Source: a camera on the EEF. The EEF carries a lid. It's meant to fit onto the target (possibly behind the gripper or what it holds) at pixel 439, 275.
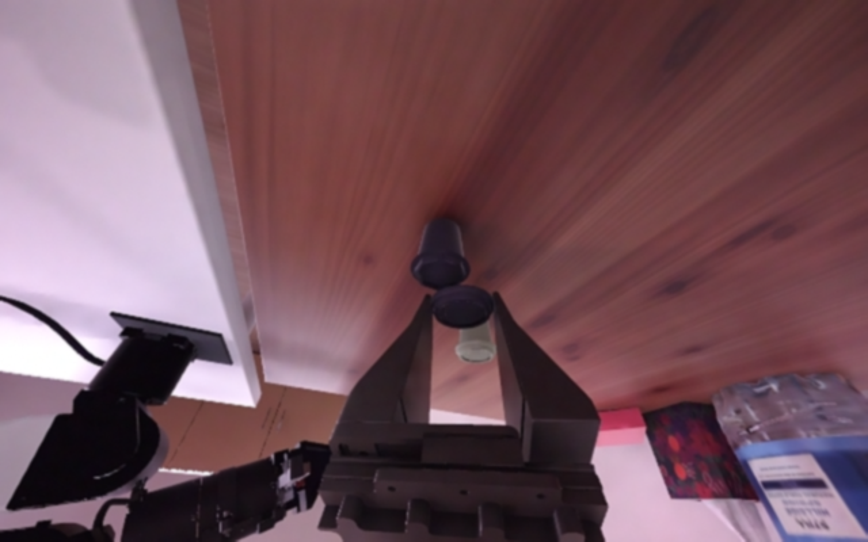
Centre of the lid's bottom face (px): (461, 304)
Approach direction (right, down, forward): [0.05, -0.77, 0.64]
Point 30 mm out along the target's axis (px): (437, 320)
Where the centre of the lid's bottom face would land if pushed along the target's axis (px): (461, 282)
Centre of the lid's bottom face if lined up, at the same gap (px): (438, 298)
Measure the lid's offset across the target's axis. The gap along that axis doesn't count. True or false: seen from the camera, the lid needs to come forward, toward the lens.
True
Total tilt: 1°
